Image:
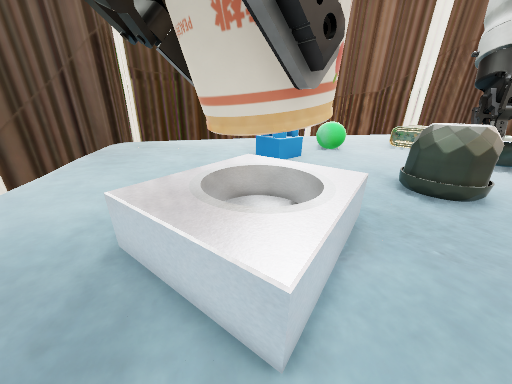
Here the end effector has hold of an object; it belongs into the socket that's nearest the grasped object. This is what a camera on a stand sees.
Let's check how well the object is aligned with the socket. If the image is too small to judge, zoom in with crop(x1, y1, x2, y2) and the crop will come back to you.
crop(90, 0, 400, 310)
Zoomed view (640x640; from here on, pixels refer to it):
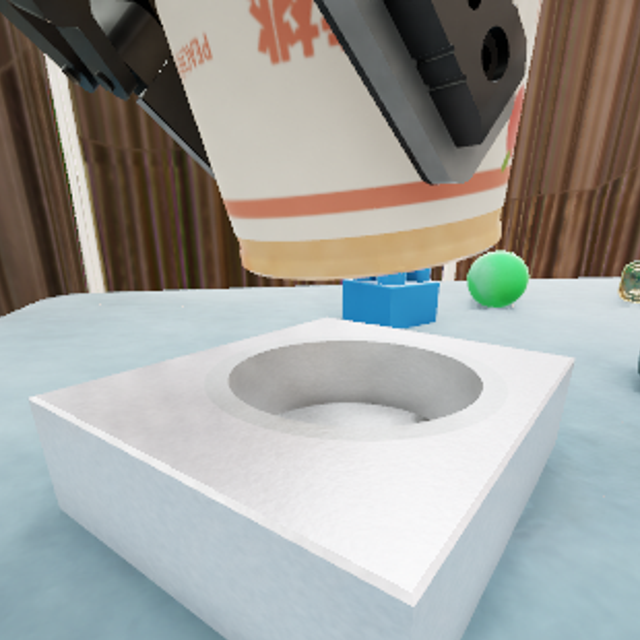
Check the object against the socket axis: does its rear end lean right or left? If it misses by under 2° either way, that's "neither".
Left
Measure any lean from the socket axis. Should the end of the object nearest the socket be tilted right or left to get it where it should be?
left
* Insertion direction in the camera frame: [-0.02, 0.92, 0.38]
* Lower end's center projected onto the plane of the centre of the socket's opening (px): (363, 377)
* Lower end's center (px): (367, 247)
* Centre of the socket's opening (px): (354, 372)
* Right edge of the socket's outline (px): (479, 375)
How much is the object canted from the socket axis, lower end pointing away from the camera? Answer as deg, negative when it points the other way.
+7
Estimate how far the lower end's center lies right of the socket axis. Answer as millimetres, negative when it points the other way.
+2.9
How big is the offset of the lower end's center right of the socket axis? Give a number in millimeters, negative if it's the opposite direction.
+2.9
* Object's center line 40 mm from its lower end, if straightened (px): (373, 84)
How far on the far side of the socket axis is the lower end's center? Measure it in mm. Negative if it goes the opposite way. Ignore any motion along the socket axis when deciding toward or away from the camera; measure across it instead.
-4.9
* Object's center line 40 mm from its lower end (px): (354, 81)
